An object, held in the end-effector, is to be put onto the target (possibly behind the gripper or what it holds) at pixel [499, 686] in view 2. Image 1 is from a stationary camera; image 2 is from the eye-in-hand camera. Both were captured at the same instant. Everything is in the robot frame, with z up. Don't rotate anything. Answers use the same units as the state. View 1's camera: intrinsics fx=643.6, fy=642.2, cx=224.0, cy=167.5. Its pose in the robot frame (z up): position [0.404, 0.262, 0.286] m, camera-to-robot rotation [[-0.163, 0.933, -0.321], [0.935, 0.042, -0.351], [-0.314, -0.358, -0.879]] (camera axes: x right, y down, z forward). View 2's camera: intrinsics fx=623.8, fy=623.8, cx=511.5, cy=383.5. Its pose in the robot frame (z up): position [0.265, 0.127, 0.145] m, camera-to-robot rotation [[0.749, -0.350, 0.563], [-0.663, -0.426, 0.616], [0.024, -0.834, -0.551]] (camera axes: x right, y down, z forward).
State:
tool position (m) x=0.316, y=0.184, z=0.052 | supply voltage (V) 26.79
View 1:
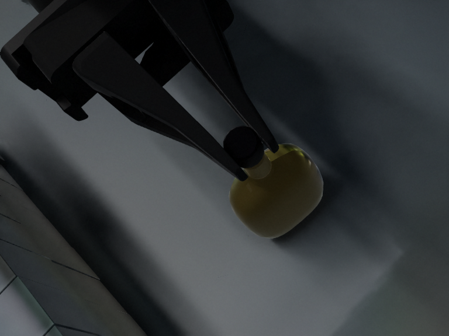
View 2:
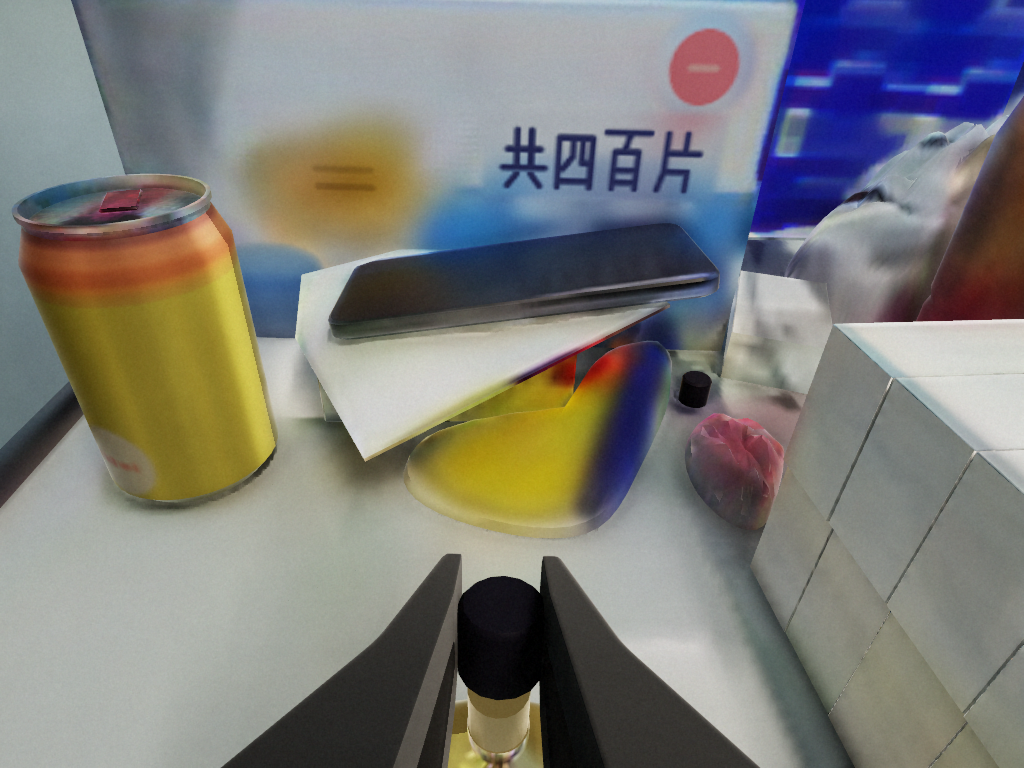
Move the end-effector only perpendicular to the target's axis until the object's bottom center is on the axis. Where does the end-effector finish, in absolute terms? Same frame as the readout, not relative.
x=0.316, y=0.184, z=0.052
